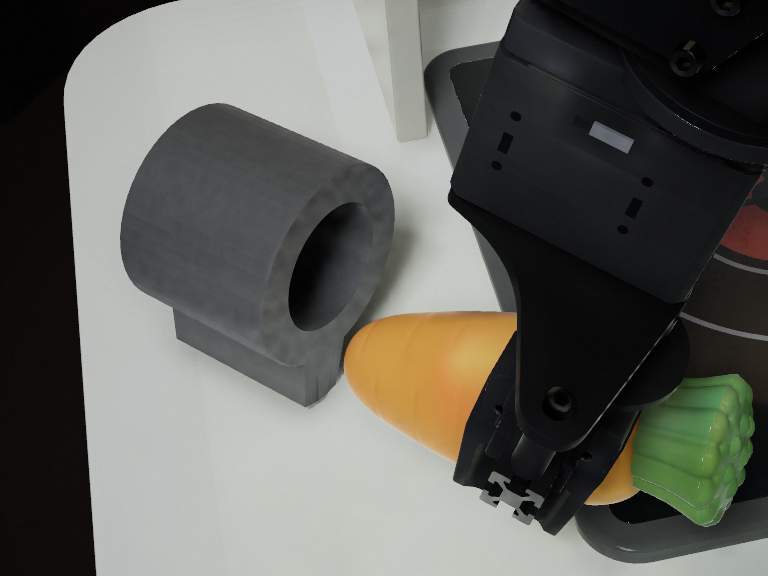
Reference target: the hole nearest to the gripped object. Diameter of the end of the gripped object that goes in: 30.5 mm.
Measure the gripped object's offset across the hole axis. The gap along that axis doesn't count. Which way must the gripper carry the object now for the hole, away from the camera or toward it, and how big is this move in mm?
Away from the camera, 7.2 mm.
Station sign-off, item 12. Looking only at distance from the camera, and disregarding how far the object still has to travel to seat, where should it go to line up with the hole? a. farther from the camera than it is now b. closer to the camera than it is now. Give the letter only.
a
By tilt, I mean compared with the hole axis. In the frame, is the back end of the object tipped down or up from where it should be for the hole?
up
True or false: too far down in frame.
True
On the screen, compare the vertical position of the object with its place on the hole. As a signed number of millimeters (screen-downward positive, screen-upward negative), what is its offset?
+16.2 mm
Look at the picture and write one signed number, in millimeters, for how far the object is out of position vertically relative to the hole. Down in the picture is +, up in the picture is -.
+16.2 mm
